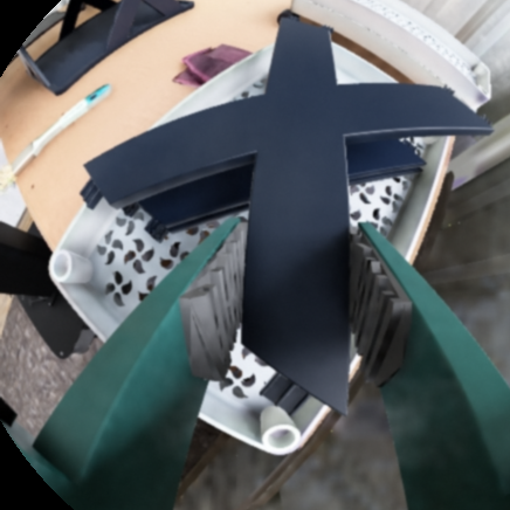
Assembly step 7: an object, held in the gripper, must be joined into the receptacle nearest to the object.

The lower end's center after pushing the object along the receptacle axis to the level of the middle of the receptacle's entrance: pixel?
(286, 166)
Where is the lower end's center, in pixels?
(300, 123)
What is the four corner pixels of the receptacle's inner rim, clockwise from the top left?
(48, 267), (305, 31), (450, 126), (286, 453)
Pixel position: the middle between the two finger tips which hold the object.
(297, 254)
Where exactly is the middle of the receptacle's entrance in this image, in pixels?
(298, 155)
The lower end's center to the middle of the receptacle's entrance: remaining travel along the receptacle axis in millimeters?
36 mm
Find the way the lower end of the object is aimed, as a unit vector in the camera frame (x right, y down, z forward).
[-0.03, 0.23, 0.97]
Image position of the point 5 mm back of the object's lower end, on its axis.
(301, 115)
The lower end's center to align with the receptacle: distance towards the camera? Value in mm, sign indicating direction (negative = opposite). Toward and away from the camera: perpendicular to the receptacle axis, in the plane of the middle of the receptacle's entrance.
-10
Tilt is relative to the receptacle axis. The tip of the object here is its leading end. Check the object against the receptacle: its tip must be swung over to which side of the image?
Left
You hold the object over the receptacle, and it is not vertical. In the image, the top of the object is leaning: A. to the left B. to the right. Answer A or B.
A
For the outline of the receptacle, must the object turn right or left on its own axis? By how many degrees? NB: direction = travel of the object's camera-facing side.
right, 5 degrees
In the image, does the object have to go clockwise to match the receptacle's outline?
No.
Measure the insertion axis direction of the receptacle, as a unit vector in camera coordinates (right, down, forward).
[-0.22, 0.20, 0.95]
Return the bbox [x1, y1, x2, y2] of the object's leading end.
[79, 21, 490, 429]
